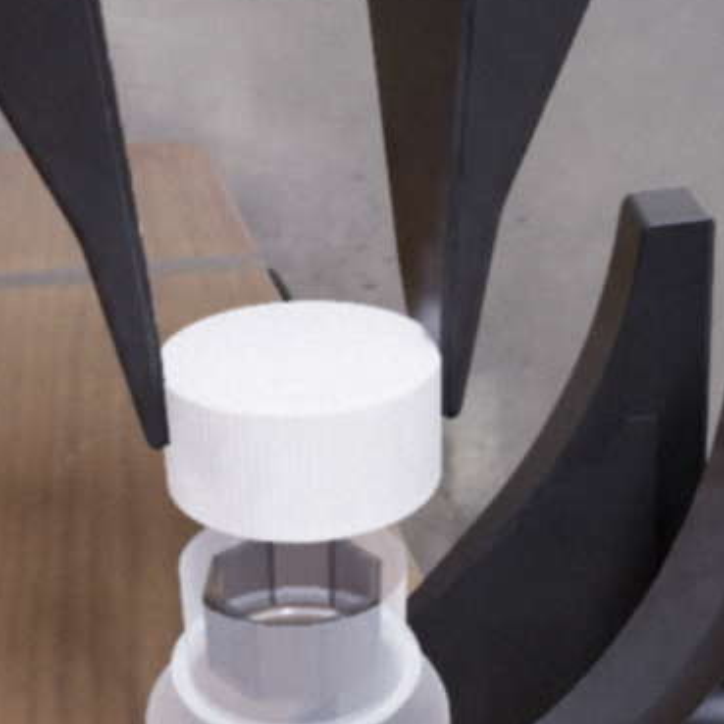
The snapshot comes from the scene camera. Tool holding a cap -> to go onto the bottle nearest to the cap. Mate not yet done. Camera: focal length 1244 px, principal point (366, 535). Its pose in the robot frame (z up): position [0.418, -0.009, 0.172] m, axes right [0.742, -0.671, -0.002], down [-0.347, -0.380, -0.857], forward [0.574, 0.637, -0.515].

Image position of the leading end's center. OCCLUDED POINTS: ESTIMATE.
(304, 472)

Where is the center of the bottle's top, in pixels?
(293, 576)

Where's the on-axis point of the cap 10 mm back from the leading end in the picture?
(301, 405)

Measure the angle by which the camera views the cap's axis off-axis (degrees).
62°

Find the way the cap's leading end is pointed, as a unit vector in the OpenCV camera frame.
[0.02, 0.86, 0.52]

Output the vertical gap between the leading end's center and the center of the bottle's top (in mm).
15.2 mm

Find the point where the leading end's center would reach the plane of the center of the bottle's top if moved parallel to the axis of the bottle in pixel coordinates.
(307, 567)

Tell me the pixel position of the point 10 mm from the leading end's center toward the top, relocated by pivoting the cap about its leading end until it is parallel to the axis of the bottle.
(302, 405)

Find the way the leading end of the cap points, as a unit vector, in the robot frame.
[0.02, -0.01, -1.00]

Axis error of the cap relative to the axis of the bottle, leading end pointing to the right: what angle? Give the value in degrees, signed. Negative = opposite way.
1

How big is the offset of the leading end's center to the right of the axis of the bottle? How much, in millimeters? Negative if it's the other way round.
2.1

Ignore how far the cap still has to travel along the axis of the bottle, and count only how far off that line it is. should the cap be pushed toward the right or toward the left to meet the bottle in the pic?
toward the left

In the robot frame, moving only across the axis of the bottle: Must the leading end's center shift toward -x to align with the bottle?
yes

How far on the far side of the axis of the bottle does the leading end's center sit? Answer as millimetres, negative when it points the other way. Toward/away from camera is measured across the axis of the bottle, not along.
2.2

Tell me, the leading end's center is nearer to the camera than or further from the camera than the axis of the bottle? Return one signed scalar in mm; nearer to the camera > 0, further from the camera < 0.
-2.2

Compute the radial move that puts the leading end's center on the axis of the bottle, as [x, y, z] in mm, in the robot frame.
[-3.0, -0.5, 0.0]

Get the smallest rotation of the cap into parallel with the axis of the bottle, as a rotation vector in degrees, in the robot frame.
[1, 1, 0]
